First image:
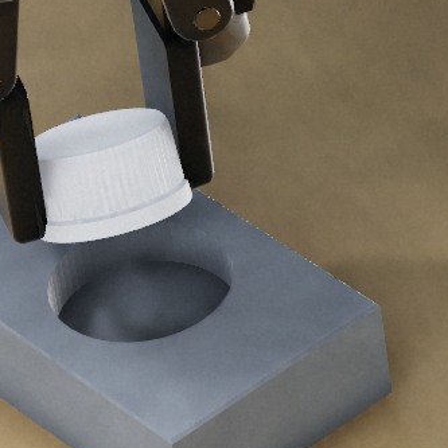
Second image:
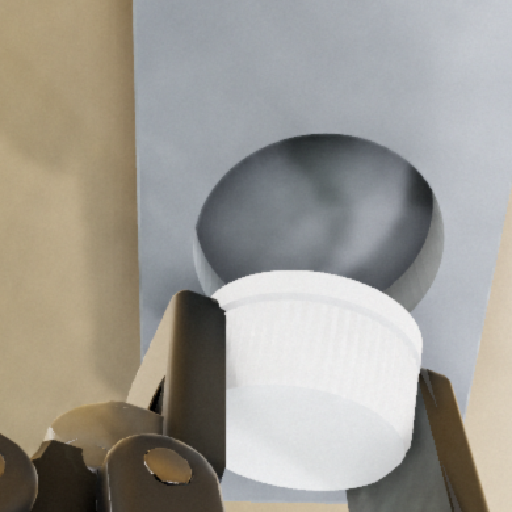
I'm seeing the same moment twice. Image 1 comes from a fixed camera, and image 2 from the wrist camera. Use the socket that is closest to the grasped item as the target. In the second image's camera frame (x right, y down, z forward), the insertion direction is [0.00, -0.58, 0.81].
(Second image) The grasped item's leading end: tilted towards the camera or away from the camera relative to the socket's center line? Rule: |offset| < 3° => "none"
towards

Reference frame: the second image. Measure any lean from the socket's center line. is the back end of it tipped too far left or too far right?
left

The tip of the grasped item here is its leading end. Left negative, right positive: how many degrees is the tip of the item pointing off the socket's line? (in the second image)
13°

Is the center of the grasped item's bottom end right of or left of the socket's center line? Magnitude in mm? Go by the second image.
left, 2.9 mm

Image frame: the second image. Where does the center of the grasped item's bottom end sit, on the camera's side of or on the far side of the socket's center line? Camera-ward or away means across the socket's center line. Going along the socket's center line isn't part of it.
far side

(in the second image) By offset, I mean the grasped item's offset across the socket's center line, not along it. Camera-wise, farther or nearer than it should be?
Farther

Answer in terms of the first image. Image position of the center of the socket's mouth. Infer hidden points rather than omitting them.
(140, 280)

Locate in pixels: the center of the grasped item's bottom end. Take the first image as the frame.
(114, 215)

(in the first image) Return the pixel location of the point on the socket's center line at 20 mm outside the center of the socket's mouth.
(126, 201)

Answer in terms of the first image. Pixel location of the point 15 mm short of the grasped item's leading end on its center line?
(95, 142)

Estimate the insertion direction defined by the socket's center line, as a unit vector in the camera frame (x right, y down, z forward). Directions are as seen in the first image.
[0.16, 0.75, 0.64]

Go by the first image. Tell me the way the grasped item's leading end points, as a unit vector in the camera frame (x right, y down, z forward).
[0.25, 0.93, 0.28]

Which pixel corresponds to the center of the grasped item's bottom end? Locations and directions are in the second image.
(309, 336)

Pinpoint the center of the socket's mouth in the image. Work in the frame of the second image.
(318, 249)

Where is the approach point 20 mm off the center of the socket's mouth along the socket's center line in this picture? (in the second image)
(329, 327)

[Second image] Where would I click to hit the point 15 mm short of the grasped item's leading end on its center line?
(296, 429)

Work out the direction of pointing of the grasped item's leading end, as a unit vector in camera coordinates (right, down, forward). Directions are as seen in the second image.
[0.17, -0.83, 0.53]

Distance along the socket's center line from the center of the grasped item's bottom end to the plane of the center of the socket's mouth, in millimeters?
11.7 mm

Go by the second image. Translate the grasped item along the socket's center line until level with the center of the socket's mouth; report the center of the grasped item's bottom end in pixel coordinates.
(304, 291)

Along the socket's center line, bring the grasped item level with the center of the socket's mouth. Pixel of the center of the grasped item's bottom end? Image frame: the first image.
(122, 261)

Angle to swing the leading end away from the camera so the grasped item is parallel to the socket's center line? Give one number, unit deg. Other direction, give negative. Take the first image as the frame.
24

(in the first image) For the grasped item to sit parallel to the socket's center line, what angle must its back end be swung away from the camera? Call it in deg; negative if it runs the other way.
-24
